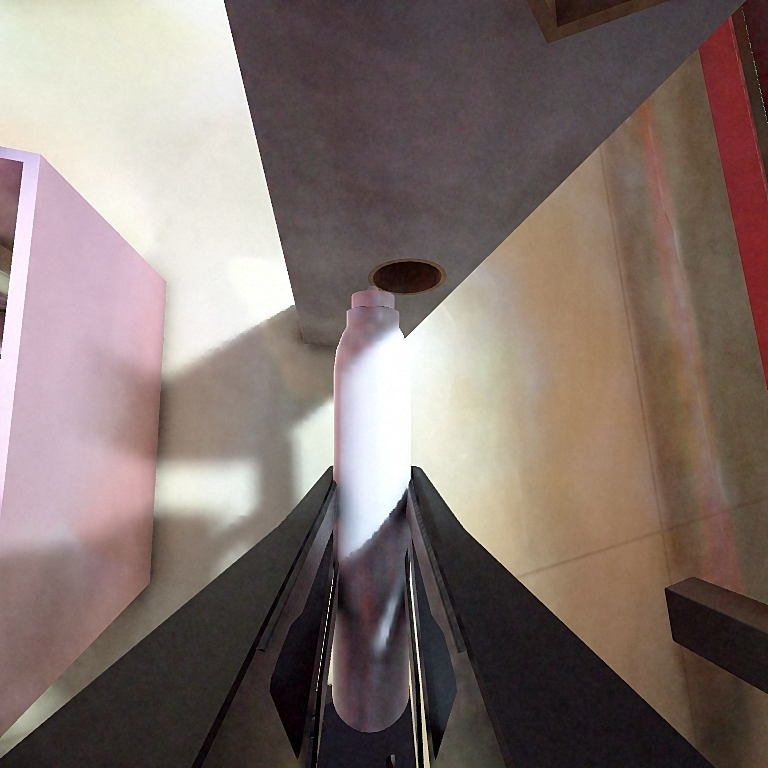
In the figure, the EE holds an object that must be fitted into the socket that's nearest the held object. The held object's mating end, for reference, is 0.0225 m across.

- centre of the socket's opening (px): (406, 279)
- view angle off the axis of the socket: 64°

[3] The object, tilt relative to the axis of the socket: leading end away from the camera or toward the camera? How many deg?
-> 7° toward

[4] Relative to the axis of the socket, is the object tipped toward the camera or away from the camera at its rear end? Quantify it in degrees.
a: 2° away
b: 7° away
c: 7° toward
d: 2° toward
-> b
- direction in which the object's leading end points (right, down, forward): [0.01, -1.00, -0.01]
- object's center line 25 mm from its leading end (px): (372, 369)
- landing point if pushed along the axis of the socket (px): (373, 261)

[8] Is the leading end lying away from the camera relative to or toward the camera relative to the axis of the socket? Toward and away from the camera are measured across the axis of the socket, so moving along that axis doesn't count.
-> toward

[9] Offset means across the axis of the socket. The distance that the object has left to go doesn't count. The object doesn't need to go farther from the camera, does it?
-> Yes, it does.

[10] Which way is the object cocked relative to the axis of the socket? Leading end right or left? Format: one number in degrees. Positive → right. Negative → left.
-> 1
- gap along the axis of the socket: 7.9 mm
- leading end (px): (373, 286)
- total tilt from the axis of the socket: 7°
